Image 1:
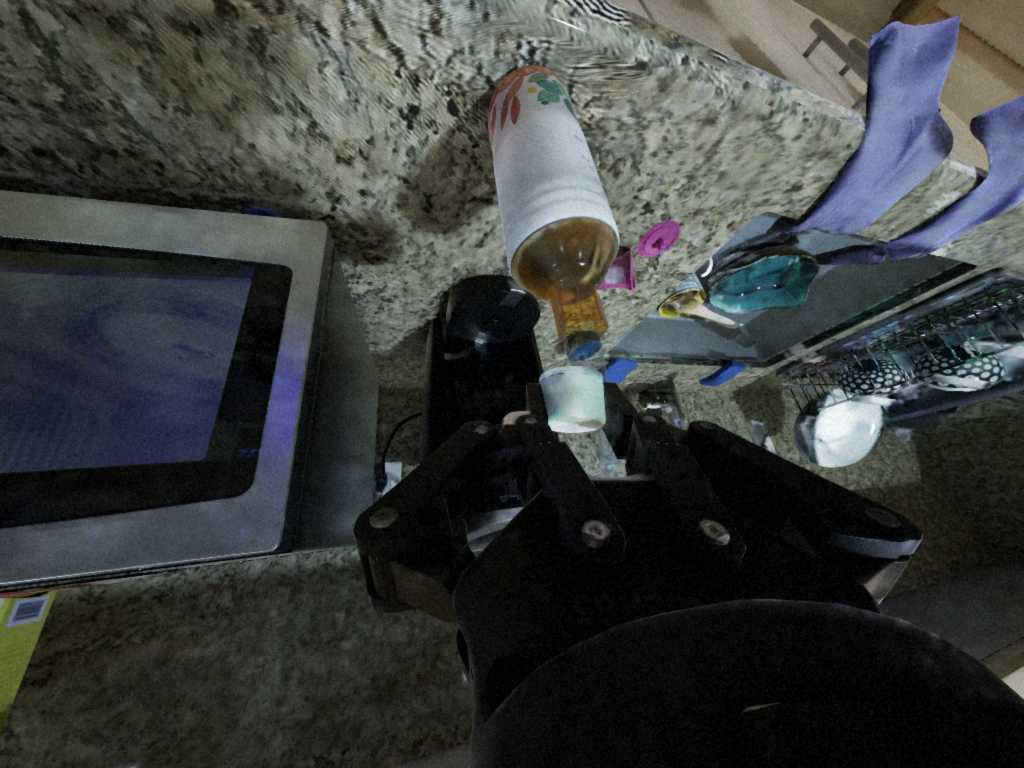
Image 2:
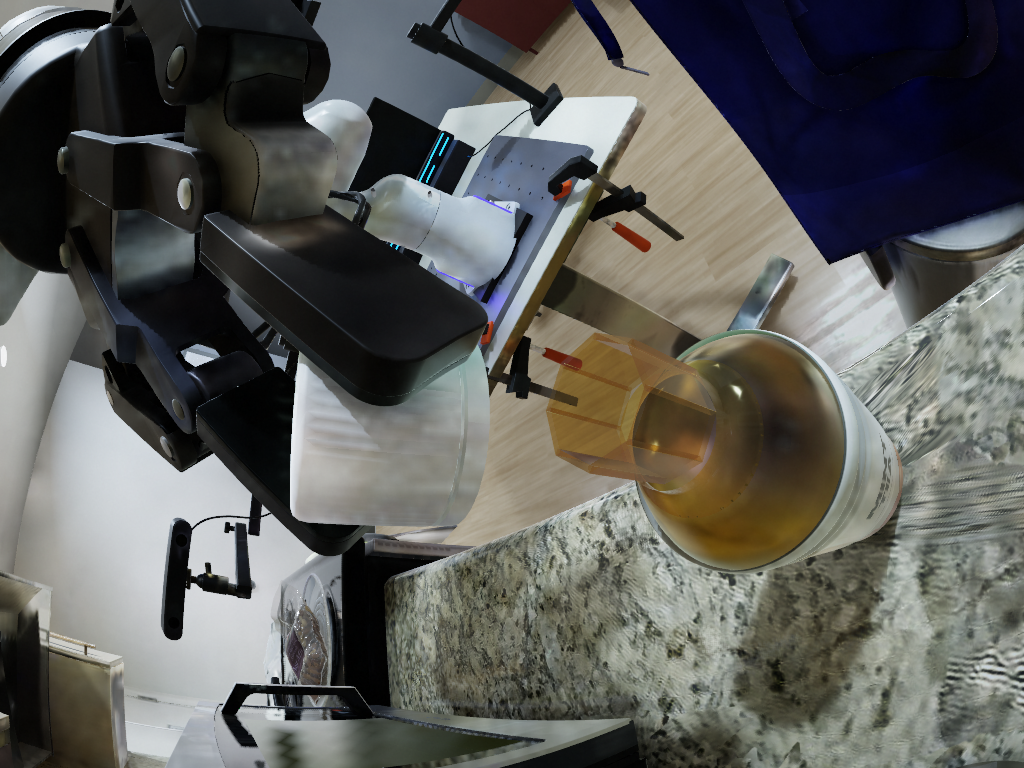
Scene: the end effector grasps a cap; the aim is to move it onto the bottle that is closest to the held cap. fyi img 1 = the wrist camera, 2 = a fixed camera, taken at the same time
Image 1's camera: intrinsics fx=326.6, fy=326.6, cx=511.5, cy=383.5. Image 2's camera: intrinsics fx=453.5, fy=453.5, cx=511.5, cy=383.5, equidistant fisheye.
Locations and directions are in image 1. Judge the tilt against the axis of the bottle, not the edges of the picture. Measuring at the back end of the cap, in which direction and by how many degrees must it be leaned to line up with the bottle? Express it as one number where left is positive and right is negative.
-10°
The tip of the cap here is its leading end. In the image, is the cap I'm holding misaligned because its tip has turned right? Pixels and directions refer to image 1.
Yes
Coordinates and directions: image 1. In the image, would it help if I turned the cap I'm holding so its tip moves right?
No
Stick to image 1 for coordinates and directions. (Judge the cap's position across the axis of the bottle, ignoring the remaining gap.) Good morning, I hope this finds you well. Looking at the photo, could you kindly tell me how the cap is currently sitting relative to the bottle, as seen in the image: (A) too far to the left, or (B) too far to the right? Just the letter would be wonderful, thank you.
A
